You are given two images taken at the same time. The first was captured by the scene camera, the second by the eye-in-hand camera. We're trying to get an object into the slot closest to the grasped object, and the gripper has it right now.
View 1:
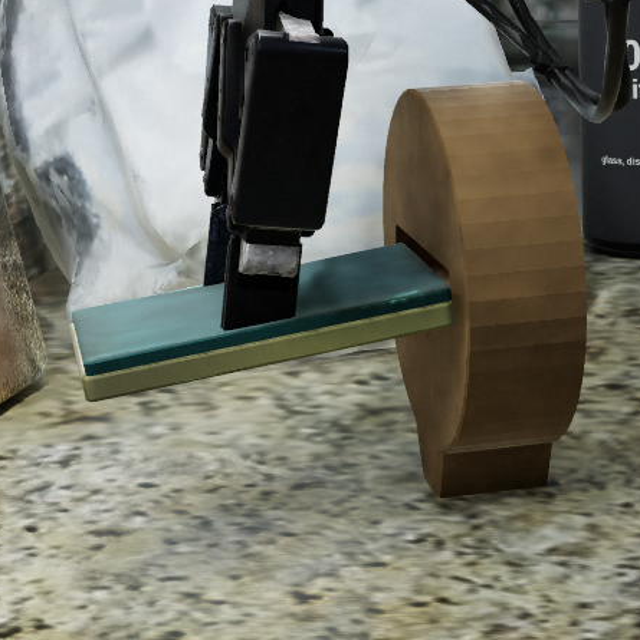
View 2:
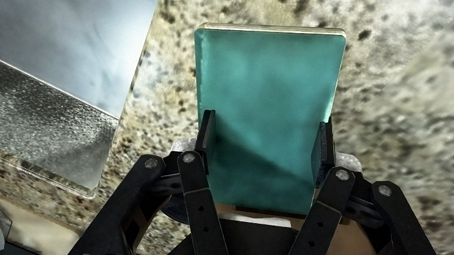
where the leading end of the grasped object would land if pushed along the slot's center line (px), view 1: (438,280)
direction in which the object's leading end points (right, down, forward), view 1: [0.96, -0.20, 0.18]
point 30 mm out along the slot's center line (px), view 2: (295,176)

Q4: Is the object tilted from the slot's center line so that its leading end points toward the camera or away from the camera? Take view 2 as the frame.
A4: toward

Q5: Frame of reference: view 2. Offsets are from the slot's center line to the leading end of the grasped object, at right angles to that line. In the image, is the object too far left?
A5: Yes

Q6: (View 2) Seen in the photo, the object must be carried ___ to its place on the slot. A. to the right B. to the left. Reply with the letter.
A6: A
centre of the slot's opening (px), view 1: (421,271)
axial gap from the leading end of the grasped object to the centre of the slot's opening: 3.0 mm

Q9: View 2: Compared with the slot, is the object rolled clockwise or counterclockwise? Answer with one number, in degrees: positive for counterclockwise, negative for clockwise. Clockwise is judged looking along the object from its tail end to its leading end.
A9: 0

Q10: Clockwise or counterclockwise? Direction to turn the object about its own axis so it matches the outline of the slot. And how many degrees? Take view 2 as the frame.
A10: 0°
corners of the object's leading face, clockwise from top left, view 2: (206,189), (308,202), (310,216), (202,201)
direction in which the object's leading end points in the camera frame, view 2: [-0.01, 0.87, 0.50]
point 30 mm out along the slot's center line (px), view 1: (336,279)
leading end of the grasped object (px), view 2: (255,202)
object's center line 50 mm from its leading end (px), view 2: (259,142)

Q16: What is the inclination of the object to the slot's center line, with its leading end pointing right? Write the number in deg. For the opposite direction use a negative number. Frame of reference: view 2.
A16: 0
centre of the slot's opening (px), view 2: (290,206)
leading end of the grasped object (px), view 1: (429,281)
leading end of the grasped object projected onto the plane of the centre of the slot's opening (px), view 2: (255,204)
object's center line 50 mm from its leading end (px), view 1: (283,312)
